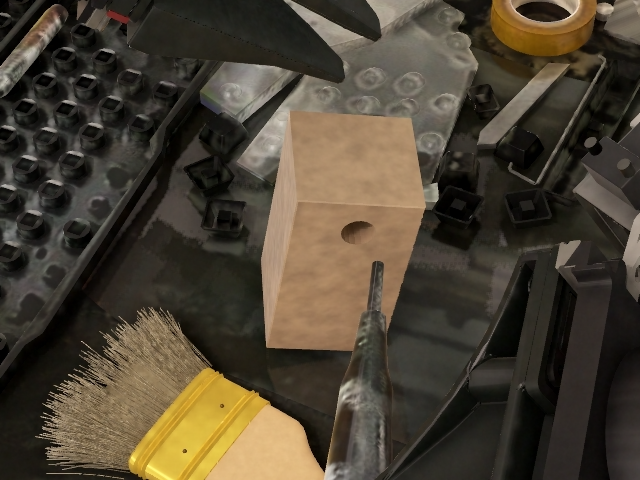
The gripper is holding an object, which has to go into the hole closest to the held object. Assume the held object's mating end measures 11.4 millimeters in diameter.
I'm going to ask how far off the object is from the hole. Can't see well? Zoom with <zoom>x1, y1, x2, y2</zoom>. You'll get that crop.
<zoom>280, 220, 470, 410</zoom>
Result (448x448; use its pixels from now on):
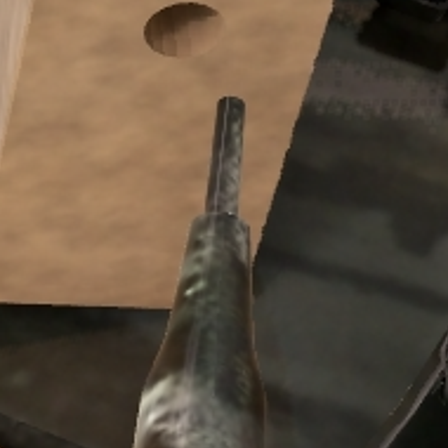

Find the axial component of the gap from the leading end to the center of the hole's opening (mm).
14.6

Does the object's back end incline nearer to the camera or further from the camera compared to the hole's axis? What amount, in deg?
3° further

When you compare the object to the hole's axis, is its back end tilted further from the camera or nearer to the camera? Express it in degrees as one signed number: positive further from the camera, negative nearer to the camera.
3

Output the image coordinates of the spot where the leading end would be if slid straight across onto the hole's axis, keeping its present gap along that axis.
(193, 101)

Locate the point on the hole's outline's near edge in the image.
(181, 2)

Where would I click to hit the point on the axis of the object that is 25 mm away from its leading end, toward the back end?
(218, 240)

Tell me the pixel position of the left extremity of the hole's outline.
(143, 35)

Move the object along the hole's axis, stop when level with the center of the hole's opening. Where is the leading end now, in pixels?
(221, 33)

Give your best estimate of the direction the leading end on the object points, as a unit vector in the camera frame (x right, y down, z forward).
[0.10, -0.79, 0.60]

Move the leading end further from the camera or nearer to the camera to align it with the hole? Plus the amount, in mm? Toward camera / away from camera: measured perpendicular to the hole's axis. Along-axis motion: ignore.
1.9 mm nearer

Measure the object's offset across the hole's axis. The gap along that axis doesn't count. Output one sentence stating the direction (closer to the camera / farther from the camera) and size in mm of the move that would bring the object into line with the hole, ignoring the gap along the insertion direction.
Move it 1.9 mm closer to the camera.

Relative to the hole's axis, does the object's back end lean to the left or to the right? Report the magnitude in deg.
10° left

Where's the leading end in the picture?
(231, 104)

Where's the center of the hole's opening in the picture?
(185, 30)
